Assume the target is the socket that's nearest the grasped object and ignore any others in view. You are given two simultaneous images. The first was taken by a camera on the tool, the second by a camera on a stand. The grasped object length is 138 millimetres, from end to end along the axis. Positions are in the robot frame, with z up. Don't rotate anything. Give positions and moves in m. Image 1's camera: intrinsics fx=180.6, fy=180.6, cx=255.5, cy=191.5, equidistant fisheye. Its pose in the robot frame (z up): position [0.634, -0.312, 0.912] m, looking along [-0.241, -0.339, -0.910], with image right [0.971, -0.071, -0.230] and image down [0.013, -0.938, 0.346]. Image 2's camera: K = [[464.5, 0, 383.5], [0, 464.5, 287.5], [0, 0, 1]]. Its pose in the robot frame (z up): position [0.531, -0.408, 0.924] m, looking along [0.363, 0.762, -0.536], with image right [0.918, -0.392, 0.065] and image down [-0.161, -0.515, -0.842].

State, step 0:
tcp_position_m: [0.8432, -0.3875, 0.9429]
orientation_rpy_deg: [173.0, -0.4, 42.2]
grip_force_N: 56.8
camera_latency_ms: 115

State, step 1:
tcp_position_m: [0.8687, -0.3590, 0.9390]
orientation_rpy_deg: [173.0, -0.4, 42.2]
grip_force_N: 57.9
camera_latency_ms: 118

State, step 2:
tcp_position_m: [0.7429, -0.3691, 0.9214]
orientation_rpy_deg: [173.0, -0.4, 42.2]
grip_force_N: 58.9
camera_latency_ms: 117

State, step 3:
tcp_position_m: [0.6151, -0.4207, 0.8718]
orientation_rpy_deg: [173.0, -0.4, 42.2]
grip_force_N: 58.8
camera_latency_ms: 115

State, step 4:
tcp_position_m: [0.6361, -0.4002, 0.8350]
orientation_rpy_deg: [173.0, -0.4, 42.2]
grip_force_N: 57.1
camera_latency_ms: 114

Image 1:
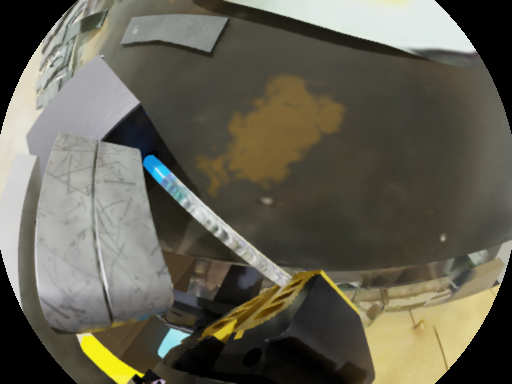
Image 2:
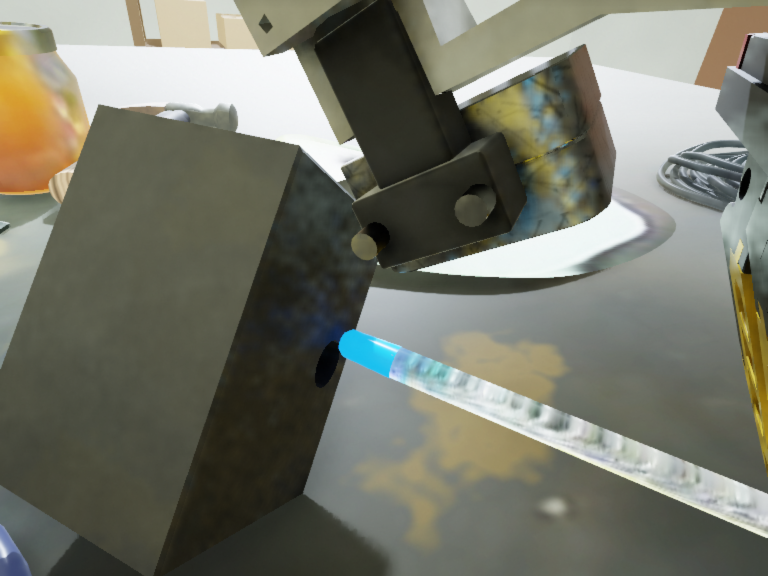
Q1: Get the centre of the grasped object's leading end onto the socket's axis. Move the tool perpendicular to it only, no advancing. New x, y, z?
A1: [0.6331, -0.4030, 0.8293]
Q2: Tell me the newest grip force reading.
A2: 57.1 N
